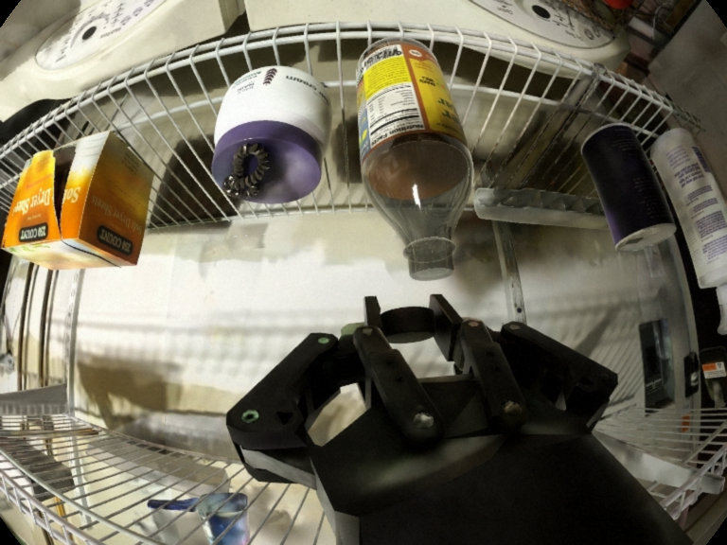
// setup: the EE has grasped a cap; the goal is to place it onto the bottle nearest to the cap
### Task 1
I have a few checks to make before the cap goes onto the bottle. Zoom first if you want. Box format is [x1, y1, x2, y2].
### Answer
[330, 240, 490, 400]
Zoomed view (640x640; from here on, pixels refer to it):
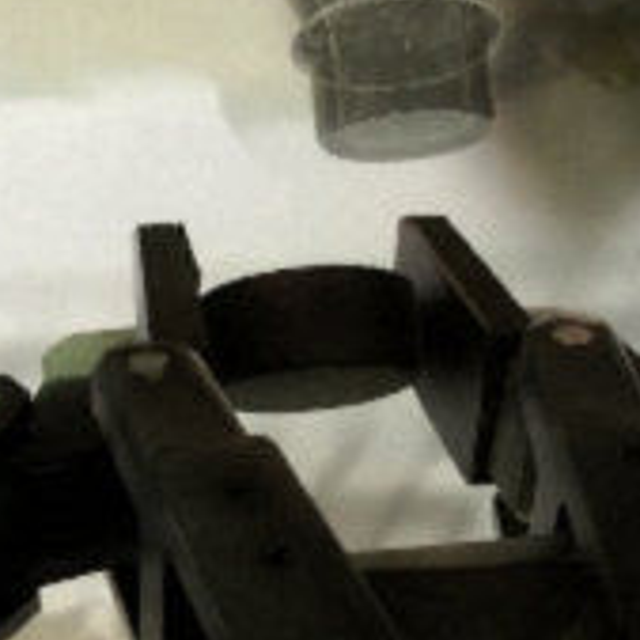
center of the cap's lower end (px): [303, 299]
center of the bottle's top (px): [407, 139]
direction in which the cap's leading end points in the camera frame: [-0.05, -0.90, 0.43]
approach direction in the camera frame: [-0.03, -0.95, 0.31]
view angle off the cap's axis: 74°
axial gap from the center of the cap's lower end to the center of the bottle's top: 19.1 mm
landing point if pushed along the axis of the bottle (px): [294, 163]
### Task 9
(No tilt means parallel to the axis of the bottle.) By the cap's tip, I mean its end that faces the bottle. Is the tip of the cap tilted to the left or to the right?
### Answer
The tip is tilted to the left.
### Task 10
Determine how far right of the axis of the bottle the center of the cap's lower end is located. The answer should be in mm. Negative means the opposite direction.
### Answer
-15.6
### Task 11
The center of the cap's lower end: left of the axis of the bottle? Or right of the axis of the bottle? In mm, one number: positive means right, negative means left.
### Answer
-15.6
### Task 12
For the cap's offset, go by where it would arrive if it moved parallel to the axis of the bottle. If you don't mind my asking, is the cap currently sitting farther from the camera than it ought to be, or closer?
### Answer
farther
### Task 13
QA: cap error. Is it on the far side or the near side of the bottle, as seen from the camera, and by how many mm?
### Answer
Far side, 6.9 mm
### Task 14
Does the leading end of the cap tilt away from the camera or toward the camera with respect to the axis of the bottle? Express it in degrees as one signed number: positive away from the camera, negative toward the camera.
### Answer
7
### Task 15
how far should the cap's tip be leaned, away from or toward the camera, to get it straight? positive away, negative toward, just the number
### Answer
-7°
